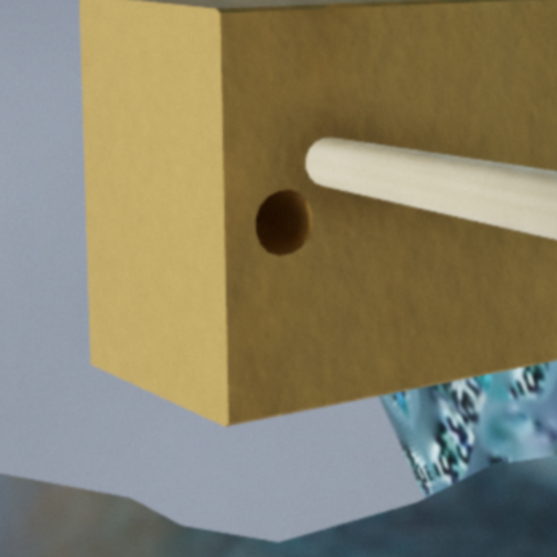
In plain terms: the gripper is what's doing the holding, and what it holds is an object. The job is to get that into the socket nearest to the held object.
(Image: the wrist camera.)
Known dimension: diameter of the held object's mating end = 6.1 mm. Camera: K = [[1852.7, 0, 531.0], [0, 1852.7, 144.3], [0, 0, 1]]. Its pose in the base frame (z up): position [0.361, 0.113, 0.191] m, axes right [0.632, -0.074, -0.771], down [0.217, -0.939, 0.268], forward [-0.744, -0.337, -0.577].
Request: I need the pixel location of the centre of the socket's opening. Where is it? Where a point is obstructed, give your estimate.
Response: [284, 222]

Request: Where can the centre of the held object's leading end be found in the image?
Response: [325, 161]

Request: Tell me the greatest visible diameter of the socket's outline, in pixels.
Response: 67

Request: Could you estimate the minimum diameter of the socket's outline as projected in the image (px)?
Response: 57

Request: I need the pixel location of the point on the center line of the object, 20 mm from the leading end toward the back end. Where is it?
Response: [396, 174]

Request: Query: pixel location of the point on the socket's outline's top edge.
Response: [292, 189]

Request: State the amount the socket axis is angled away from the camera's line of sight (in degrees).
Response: 32

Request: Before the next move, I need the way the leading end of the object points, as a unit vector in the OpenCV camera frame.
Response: [-0.50, -0.07, 0.86]

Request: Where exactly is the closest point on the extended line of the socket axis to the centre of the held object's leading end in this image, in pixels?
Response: [325, 233]

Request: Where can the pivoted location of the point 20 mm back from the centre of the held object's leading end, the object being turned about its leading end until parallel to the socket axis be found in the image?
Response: [418, 181]

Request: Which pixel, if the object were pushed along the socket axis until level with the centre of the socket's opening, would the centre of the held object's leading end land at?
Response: [284, 152]

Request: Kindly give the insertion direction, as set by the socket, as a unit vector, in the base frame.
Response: [-0.99, -0.11, 0.00]

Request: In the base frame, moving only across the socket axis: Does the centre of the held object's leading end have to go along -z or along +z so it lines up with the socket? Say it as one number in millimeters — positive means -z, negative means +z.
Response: -2

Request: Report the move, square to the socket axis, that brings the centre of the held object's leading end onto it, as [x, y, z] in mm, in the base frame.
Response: [1.0, -8.7, 1.8]

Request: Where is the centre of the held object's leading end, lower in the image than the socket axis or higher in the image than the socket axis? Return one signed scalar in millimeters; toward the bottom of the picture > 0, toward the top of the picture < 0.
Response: -9

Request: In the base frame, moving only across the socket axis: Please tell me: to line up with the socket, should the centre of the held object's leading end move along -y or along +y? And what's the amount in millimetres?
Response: 9 mm -y

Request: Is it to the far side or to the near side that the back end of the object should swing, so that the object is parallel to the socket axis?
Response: far side

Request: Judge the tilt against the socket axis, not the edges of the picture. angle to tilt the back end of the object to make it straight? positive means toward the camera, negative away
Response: -9°

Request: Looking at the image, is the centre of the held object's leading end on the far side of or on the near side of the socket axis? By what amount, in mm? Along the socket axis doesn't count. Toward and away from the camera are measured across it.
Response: 3 mm to the near side
